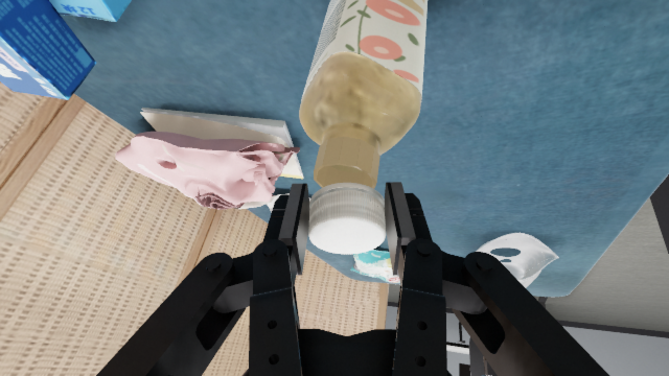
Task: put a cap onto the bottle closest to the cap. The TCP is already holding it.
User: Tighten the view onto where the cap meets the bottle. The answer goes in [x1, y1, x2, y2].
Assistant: [270, 130, 400, 260]
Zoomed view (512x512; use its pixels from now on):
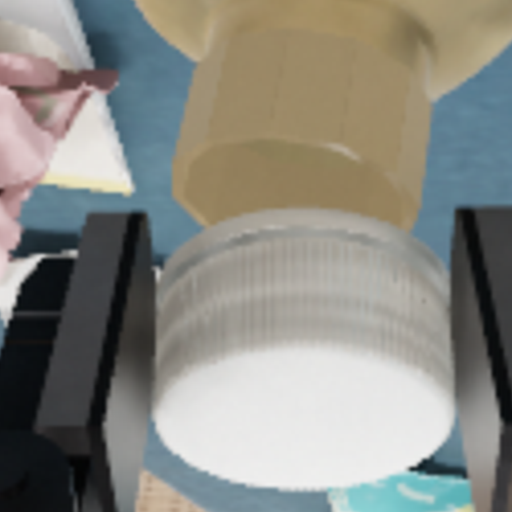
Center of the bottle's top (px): (292, 201)
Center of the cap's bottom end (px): (302, 297)
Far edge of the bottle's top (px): (284, 256)
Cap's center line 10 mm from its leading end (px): (302, 364)
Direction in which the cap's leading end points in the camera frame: [0.02, -0.79, 0.61]
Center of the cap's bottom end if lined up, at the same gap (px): (280, 272)
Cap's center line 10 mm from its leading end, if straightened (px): (289, 369)
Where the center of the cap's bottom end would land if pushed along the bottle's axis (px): (313, 229)
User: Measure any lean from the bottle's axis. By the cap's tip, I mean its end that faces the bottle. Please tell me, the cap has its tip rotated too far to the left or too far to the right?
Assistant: Too far to the left.
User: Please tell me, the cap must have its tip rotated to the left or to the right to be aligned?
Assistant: To the right.
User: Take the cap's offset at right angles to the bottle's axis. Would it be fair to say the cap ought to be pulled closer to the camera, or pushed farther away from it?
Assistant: pulled
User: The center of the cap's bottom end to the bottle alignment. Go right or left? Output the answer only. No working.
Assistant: Left
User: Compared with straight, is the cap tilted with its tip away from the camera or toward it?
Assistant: It's tilted with its tip away from the camera.
